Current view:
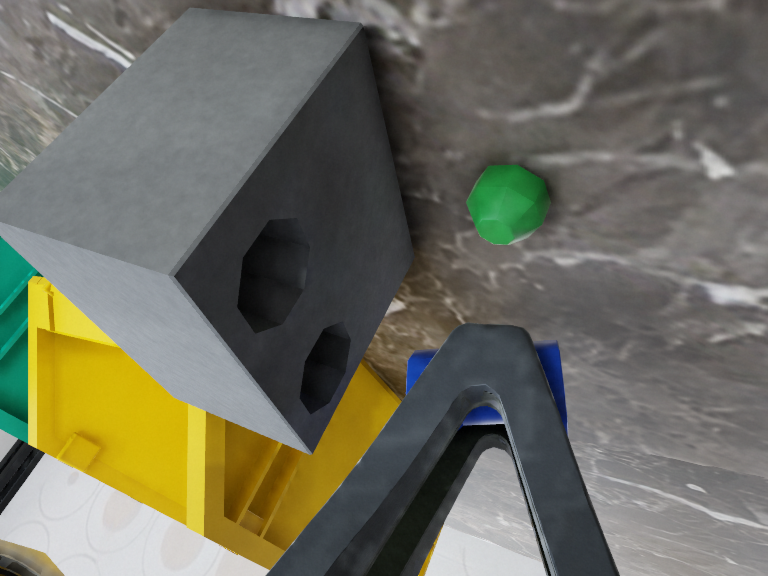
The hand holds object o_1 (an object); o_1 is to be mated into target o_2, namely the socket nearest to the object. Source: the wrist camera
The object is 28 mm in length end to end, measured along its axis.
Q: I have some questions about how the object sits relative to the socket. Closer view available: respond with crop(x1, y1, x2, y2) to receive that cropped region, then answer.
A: crop(220, 126, 670, 576)
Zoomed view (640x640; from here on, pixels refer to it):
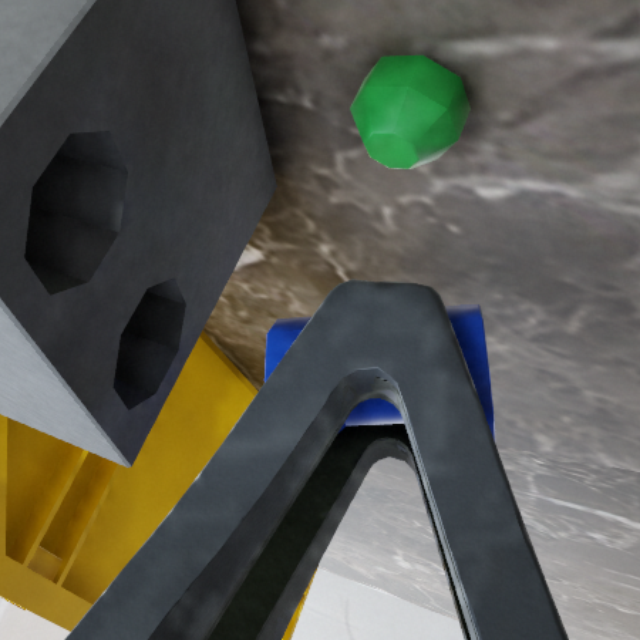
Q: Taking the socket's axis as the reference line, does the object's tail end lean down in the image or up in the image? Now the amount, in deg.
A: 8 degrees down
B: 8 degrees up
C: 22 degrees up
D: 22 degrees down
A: C
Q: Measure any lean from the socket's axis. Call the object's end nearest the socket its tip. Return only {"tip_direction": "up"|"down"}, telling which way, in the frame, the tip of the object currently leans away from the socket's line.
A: {"tip_direction": "down"}
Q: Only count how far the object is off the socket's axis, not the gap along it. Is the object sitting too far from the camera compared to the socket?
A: Yes
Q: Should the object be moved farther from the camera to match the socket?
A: No
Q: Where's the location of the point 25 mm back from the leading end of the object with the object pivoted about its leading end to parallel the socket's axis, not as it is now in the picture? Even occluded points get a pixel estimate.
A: x=457, y=446
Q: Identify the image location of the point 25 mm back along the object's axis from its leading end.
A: x=464, y=374
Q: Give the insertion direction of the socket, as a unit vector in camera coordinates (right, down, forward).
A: [-0.89, -0.25, 0.38]
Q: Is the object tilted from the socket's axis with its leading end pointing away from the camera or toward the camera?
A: Toward
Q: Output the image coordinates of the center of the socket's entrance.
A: x=151, y=343
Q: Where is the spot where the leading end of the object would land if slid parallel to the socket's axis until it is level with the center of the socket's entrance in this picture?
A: x=166, y=346
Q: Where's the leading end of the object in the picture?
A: x=278, y=384
